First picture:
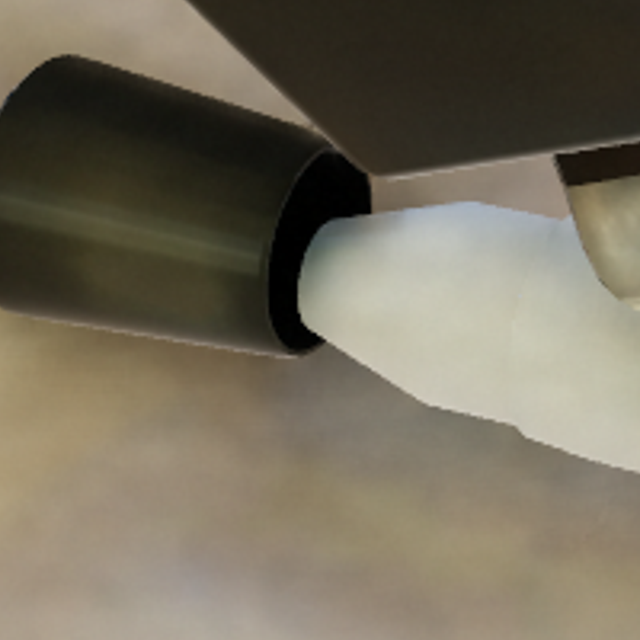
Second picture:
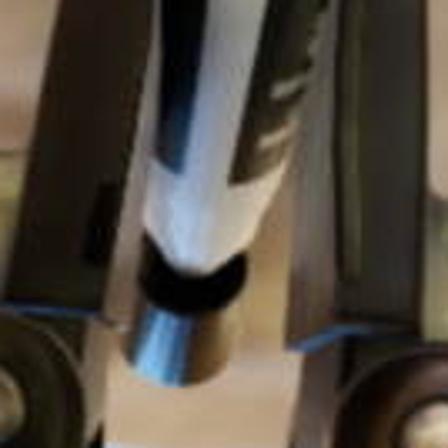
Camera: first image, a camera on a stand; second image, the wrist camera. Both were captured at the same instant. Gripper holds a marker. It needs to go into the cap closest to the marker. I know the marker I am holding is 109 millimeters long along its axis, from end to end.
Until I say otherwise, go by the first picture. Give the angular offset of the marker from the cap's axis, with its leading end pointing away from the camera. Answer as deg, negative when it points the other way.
0

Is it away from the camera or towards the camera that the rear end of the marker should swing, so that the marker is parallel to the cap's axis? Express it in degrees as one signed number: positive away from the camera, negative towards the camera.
0

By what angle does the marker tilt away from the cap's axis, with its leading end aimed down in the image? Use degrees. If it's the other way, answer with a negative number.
+1

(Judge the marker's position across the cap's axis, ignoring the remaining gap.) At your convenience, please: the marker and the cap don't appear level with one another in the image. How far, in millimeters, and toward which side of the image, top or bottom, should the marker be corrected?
Toward the top, 1.6 mm

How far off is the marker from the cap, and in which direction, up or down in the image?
1.6 mm down
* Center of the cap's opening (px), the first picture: [319, 249]
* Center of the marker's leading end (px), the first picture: [325, 275]
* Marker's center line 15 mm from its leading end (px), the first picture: [517, 317]
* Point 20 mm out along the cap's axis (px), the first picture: [576, 310]
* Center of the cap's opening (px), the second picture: [191, 263]
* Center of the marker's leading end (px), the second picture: [194, 250]
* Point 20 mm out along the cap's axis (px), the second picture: [207, 180]
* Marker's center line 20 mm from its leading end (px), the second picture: [209, 166]
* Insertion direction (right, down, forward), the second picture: [-0.08, 0.70, 0.71]
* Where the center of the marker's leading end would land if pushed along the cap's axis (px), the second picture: [193, 251]
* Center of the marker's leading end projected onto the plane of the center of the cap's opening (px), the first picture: [319, 273]

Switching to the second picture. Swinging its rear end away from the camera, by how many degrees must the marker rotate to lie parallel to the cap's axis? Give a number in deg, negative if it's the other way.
+1

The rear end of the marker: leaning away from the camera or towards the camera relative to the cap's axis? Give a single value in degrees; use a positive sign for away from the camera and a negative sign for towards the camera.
-1
